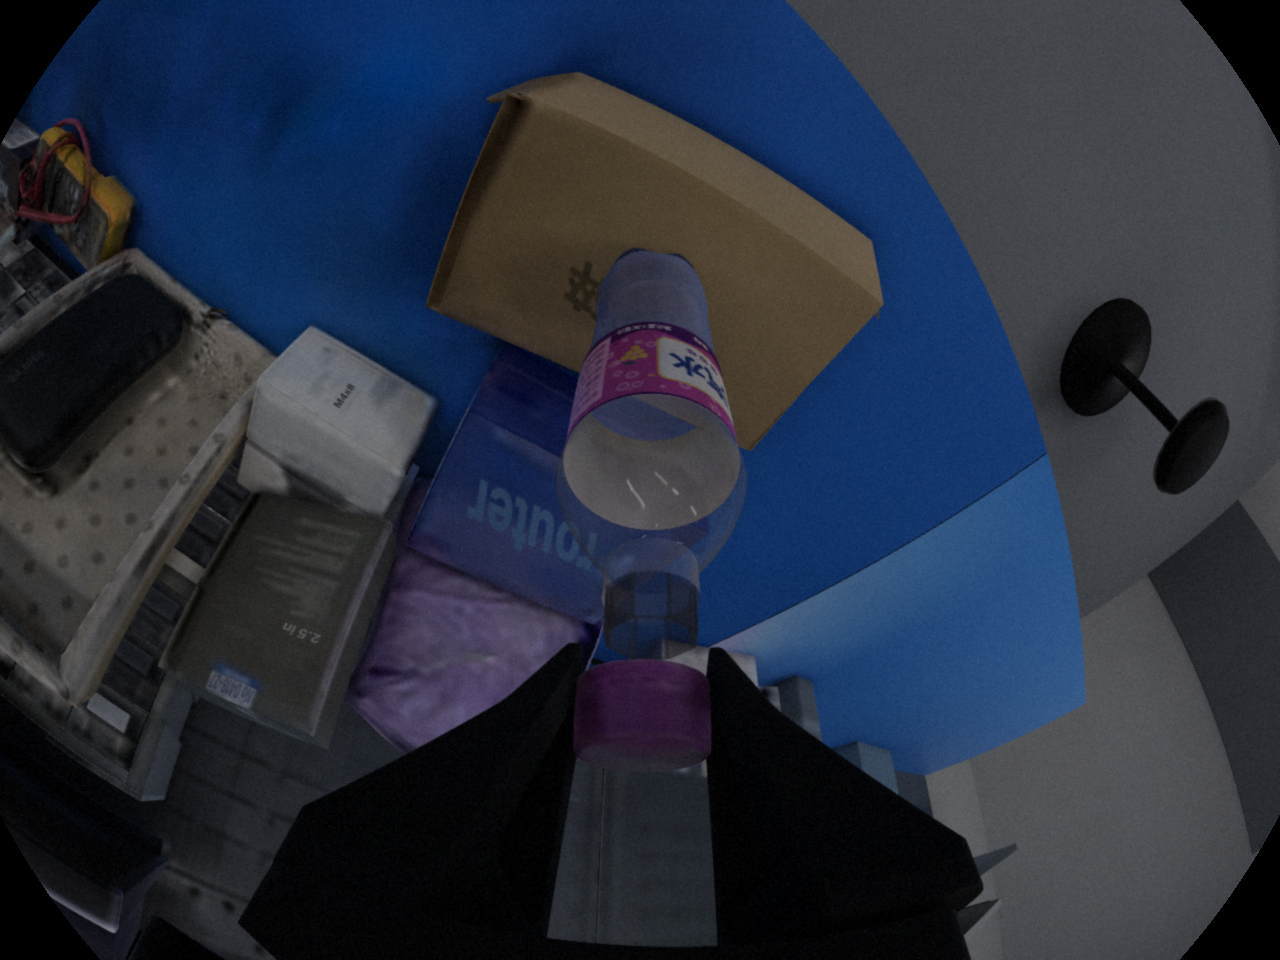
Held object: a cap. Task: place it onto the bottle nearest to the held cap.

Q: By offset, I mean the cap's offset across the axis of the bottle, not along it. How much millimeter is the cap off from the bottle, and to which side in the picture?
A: 2 mm to the left

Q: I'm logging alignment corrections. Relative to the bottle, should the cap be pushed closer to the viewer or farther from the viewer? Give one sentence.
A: It should be pushed farther from the viewer.
